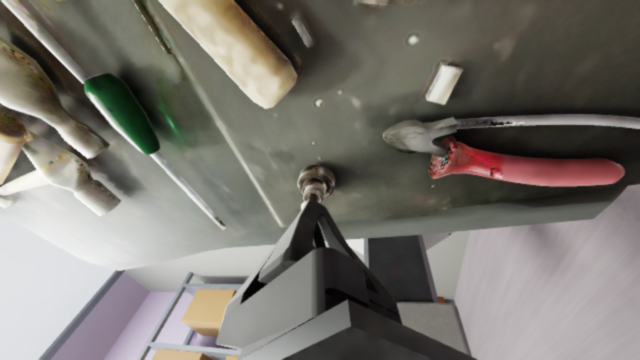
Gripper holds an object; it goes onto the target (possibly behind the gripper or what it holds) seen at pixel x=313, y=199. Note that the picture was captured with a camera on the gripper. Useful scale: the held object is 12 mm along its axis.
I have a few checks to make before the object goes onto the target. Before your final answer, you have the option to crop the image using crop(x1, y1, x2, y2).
crop(270, 170, 370, 270)
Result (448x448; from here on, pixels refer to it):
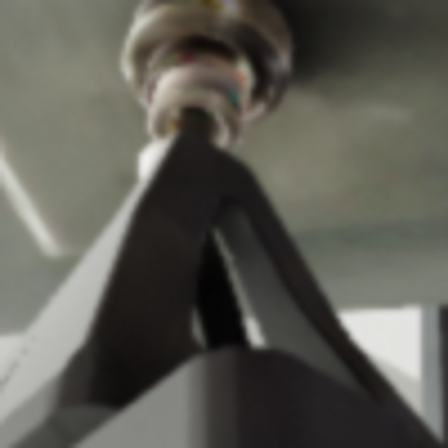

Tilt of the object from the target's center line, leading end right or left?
left

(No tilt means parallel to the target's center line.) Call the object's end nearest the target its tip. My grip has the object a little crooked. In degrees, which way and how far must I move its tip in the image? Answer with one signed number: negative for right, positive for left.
-17°

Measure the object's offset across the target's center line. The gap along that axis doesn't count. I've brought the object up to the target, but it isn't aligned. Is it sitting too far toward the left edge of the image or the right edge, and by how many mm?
The left edge, 2.4 mm

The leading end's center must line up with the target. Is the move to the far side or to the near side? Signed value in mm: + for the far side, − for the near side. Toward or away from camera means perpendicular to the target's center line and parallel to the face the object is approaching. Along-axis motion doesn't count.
+1.4

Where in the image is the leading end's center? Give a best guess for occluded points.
(173, 156)

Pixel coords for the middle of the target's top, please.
(194, 131)

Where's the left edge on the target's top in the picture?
(147, 120)

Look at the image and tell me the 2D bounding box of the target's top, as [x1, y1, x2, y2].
[147, 96, 241, 164]

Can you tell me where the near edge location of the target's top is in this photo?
(202, 97)

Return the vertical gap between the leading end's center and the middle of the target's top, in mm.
7.9

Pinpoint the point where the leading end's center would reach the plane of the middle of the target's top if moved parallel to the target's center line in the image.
(181, 122)
